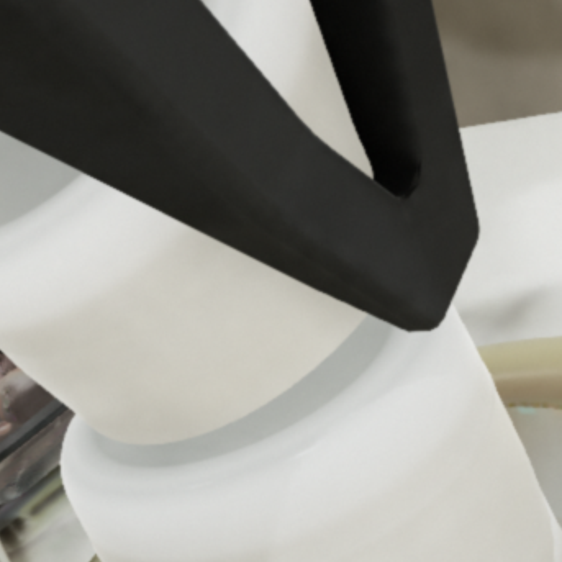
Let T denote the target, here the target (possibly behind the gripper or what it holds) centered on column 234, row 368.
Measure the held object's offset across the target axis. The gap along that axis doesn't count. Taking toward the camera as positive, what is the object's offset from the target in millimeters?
-4.2 mm

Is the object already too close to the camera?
No

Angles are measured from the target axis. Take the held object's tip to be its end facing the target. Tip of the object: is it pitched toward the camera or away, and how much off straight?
Away, 12.3°

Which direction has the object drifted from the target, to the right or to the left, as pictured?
It has drifted to the right.

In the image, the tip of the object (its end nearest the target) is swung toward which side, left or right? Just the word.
right

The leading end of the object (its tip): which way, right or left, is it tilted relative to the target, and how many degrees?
Right, 15.5°

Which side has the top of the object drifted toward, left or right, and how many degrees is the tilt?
Left, 15.5°
